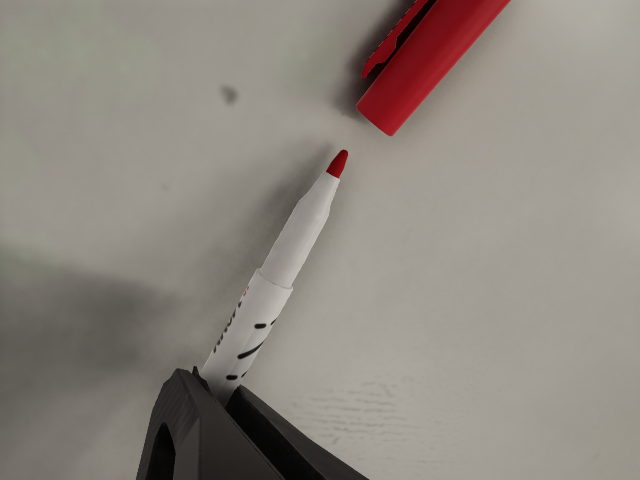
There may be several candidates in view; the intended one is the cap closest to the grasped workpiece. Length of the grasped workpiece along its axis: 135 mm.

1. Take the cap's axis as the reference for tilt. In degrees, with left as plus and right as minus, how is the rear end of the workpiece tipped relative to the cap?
-11°
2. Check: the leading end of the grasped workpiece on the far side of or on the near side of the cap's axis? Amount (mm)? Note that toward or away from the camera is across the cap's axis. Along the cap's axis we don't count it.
Can't tell exactly from this view: probably between 7.0 mm to the near side and 6.0 mm to the far side. I'd look again from closer, or from another side.
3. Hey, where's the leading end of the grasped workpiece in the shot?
[346, 149]
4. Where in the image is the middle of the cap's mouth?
[373, 121]
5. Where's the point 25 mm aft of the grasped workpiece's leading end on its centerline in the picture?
[295, 242]
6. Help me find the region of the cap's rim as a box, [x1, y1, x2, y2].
[357, 108, 389, 135]
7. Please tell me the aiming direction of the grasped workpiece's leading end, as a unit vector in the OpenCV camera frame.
[0.48, -0.86, -0.16]
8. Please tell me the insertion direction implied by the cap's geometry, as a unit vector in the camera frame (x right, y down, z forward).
[0.62, -0.73, -0.28]
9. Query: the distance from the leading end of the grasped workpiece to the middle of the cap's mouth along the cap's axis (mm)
9.0
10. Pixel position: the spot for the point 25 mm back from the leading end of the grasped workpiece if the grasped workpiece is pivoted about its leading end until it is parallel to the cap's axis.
[281, 228]
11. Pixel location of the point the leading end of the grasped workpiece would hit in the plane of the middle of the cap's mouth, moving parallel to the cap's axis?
[371, 119]
